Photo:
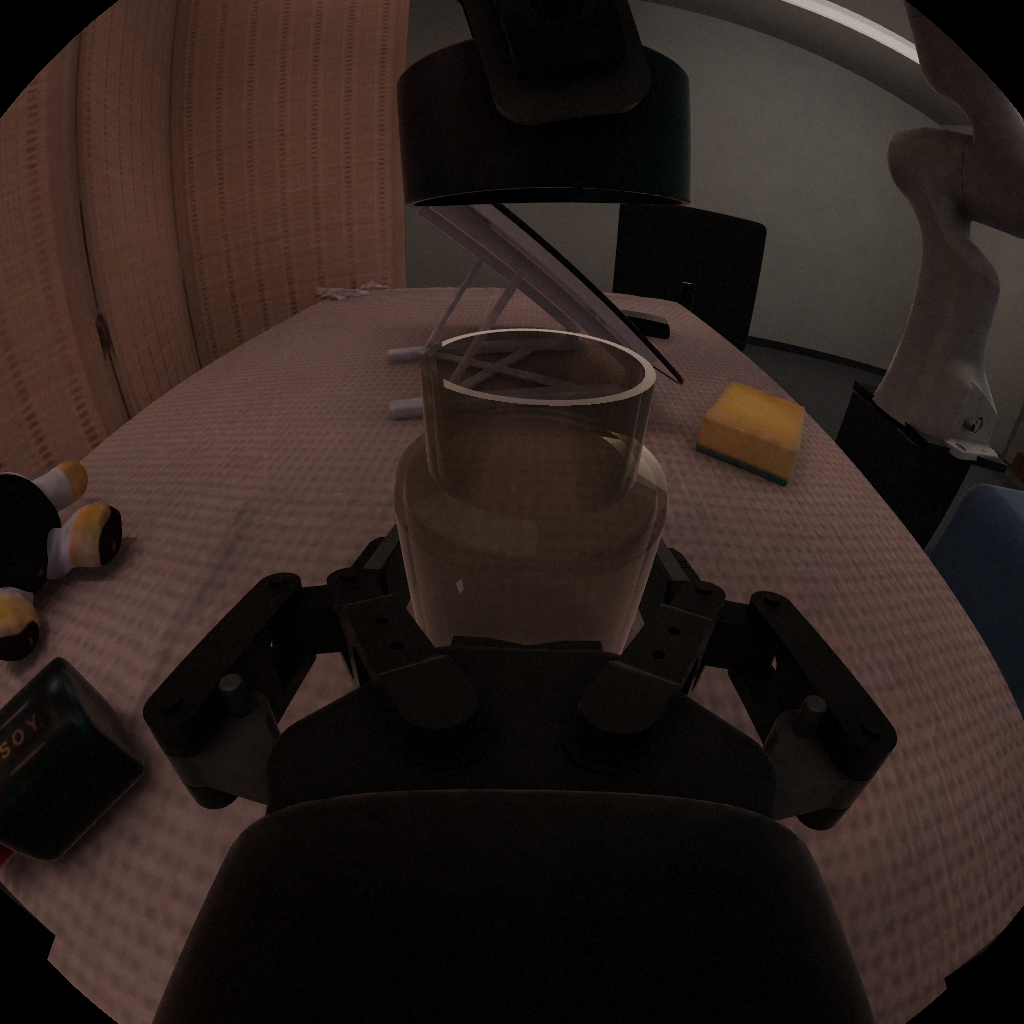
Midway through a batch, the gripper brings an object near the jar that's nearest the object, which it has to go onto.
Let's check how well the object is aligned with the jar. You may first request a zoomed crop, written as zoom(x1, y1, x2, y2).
zoom(310, 100, 790, 580)
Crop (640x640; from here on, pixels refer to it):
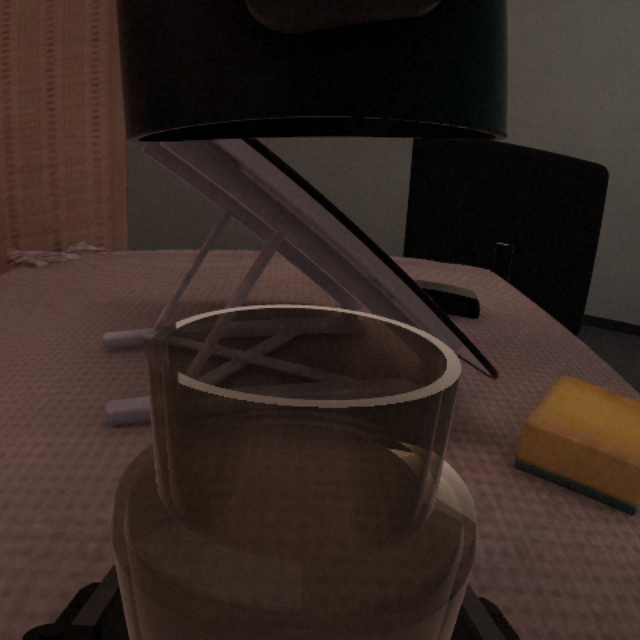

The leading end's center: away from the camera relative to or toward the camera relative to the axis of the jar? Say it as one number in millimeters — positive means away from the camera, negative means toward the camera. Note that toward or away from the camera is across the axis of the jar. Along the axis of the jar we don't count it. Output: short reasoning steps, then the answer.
Leading end at (317, 129), jar at (304, 343)
Gap along the axis ≈ 37.7 mm
Pushed straight on, it lands at (306, 341)
Its miss has a component of 1.5 px away from the camera
Scale that way ≈ 1.7 px/mm
Offset = 1.5 / 1.7 = 0.9 mm
So: 0.9

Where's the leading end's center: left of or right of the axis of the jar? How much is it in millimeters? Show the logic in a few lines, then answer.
Leading end at (317, 129), jar at (304, 343)
Gap along the axis ≈ 37.7 mm
Pushed straight on, it lands at (306, 341)
Its miss has a component of 2.2 px right
Scale that way ≈ 5.66 px/mm
Offset = 2.2 / 5.66 = 0.4 mm
So: 0.4 mm right

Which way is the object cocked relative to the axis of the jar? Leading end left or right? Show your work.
Leading end at (317, 129)
10 mm back along its center line: (315, 72)
If it were straight, that would be at (319, 72)
The difference has a component of 4.2 px left
At about 6.41 px/mm, that's 4.2 / 6.41 = 0.7 mm
Its top leans asin(0.7 / 10) = 4° that way, so its leading end points right
So: right

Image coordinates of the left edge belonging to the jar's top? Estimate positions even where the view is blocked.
(149, 339)

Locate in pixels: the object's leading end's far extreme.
(316, 136)

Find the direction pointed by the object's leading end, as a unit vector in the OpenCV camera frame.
[0.04, 0.80, 0.60]

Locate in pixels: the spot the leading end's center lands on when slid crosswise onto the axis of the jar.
(314, 129)
